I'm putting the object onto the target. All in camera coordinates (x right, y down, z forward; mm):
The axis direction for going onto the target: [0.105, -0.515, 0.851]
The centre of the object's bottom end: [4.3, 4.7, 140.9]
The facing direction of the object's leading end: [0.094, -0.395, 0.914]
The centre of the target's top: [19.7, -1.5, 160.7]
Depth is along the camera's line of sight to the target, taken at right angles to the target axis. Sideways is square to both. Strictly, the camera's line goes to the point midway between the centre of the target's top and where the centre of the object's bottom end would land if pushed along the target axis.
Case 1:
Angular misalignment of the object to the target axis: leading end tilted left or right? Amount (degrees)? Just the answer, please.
0.4° left
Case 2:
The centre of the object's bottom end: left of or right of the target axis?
Left
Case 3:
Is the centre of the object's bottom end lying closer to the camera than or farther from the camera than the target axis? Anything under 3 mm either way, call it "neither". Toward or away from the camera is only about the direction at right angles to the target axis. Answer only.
Closer
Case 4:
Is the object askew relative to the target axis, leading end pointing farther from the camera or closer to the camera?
Farther
